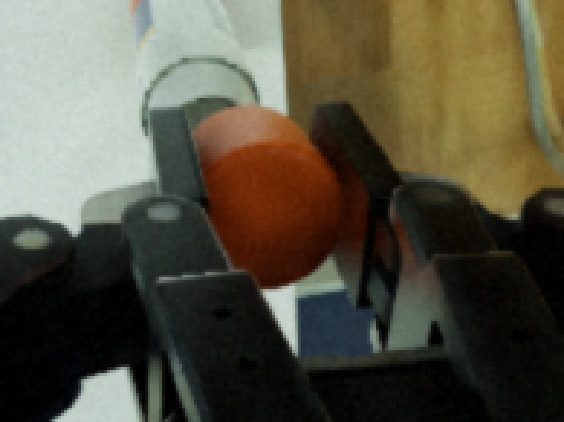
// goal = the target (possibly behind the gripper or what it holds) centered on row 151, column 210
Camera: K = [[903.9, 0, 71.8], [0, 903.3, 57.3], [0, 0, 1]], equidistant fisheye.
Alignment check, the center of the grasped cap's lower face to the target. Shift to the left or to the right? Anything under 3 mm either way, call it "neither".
Left
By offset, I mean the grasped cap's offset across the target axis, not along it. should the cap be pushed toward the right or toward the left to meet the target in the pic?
toward the left
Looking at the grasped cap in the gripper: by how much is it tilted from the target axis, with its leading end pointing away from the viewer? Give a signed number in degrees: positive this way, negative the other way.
9
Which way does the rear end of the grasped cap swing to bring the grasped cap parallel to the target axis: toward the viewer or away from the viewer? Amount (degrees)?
9 degrees away
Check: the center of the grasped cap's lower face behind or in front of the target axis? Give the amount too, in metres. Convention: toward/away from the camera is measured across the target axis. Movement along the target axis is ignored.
0.0021 m behind
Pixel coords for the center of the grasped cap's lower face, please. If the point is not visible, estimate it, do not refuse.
[245, 173]
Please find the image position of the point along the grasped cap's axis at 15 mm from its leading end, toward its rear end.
[258, 199]
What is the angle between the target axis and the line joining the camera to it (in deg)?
27
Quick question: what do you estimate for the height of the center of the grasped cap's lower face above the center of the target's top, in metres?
0.0089
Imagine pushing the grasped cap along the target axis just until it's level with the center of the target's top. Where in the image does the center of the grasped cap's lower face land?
[238, 153]
